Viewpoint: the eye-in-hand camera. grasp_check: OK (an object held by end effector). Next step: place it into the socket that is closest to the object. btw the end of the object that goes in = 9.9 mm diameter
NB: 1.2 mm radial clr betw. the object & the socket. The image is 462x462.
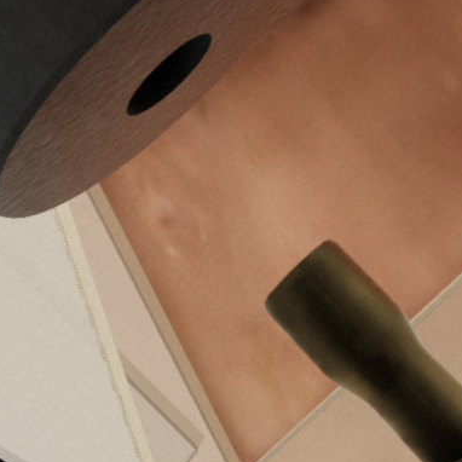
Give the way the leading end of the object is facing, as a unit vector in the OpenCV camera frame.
[-0.70, -0.69, 0.20]
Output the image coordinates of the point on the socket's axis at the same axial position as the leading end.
x=326, y=233
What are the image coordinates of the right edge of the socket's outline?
x=211, y=36
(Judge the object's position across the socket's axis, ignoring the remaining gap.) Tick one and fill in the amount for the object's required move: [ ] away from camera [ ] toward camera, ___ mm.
Away from camera, 4 mm
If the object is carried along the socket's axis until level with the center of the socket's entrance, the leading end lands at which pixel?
x=129, y=101
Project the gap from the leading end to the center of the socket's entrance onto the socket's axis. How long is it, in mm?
24 mm
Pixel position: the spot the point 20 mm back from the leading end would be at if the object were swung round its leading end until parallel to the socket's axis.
x=432, y=408
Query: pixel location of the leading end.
x=295, y=270
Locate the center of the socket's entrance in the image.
x=170, y=75
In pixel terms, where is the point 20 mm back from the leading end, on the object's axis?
x=441, y=421
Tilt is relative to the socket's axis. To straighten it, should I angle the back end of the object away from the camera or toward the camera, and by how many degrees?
Away from the camera, 12.8 degrees
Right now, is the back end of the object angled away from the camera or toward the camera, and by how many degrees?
Toward the camera, 12.8 degrees
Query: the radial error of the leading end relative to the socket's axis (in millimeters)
6 mm
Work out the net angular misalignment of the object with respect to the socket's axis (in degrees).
12.8°
